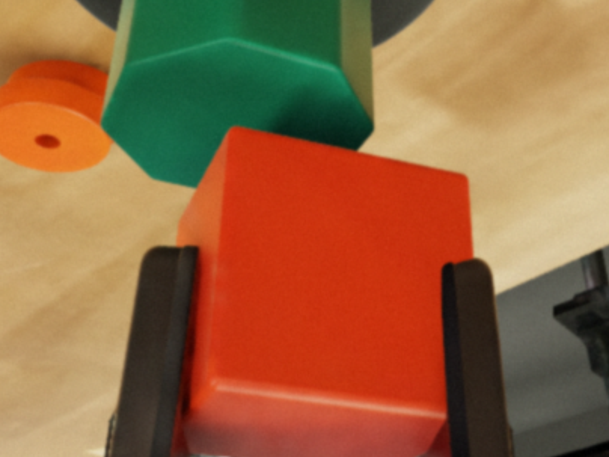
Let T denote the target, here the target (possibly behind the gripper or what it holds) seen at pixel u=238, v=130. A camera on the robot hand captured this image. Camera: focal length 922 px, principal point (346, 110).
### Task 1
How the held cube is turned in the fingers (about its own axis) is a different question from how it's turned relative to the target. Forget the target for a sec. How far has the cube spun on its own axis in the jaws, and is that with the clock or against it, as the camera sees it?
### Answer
17 degrees with the clock

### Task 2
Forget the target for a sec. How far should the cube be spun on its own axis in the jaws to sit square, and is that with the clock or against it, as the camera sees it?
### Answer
17 degrees against the clock

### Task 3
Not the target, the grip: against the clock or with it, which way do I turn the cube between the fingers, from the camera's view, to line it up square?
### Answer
against

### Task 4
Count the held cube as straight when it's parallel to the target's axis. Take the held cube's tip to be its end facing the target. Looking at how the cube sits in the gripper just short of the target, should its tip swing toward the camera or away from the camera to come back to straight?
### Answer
Its tip should swing 2° away from the camera.

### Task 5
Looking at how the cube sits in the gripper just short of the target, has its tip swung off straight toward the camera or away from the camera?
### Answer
Its tip has swung 2° toward the camera.

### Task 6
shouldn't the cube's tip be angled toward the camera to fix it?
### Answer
no

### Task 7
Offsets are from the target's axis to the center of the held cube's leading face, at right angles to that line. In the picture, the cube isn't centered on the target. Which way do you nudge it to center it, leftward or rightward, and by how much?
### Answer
Leftward, 11.7 mm

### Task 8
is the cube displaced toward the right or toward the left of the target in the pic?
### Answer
toward the right

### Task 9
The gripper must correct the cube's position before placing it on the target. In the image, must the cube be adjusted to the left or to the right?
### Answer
To the left
